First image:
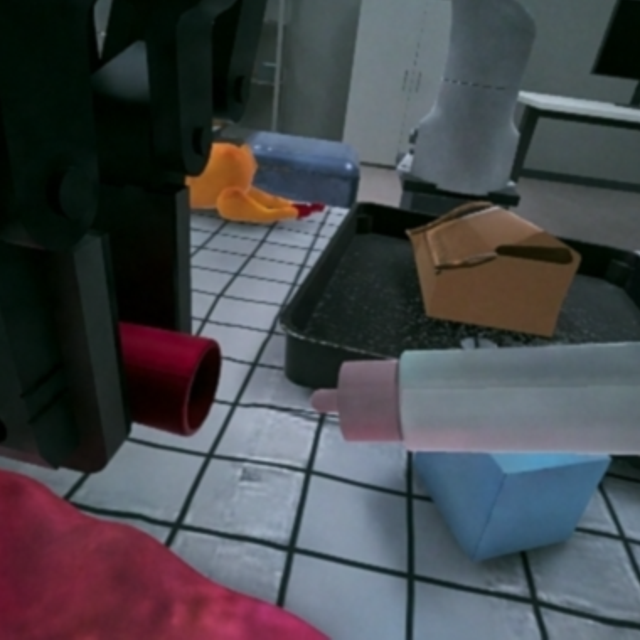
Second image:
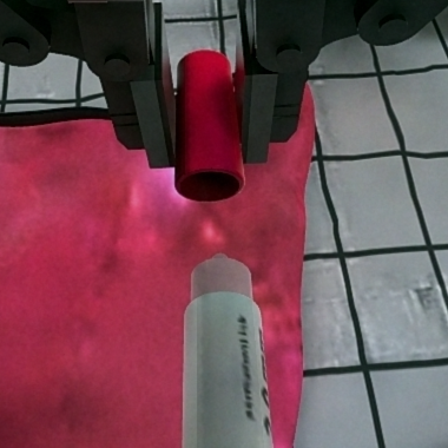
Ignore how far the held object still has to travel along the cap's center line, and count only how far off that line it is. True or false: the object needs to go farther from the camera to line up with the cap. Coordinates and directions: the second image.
True
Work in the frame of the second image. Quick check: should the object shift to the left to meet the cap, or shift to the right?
It should shift to the left.
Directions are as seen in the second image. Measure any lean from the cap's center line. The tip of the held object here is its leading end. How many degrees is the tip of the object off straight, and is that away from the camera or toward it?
18°, away from the camera
